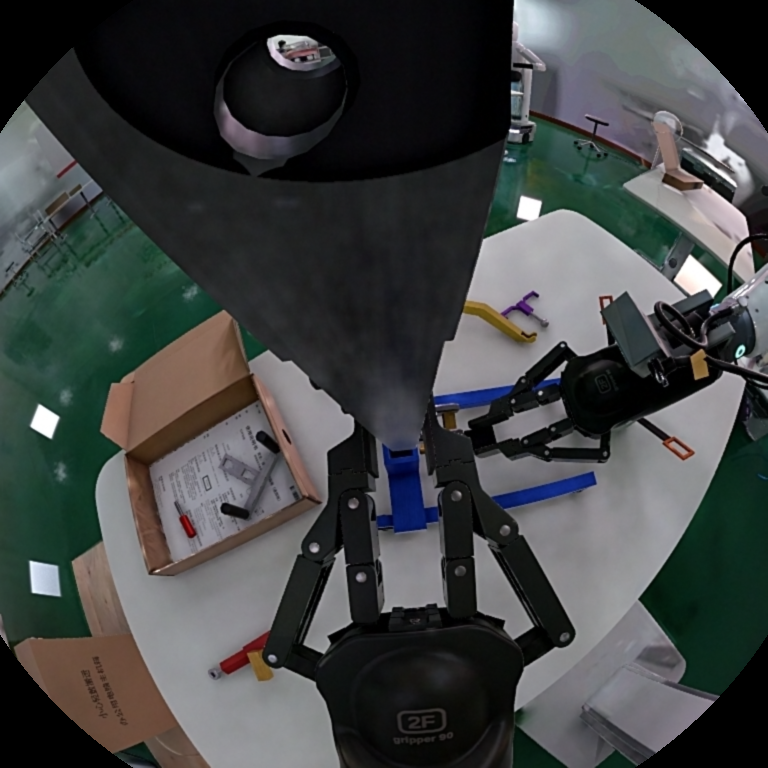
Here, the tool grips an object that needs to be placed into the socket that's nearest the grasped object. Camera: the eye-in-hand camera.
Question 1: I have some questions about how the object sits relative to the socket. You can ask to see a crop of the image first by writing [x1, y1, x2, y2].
[330, 360, 450, 480]
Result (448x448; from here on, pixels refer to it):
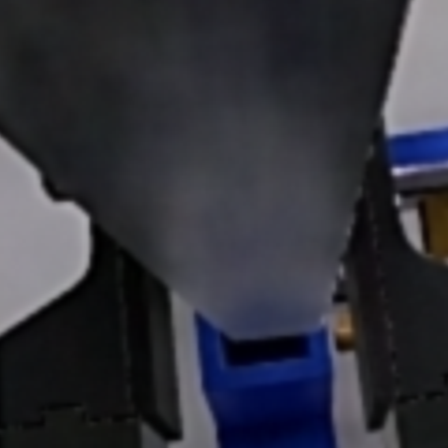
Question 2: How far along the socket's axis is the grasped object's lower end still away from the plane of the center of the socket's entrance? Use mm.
Can't tell exactly at this size: roughly 29 to 59 mm. A closer look would settle it.
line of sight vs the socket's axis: 18 degrees
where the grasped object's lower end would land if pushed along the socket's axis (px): [276, 339]
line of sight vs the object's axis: 6 degrees
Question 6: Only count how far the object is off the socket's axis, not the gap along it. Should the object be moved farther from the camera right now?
Yes
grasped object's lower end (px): [271, 291]
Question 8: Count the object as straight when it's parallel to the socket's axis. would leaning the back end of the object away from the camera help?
yes
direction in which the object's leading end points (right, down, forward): [0.08, 0.26, 0.96]
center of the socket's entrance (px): [260, 322]
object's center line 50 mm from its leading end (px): [264, 265]
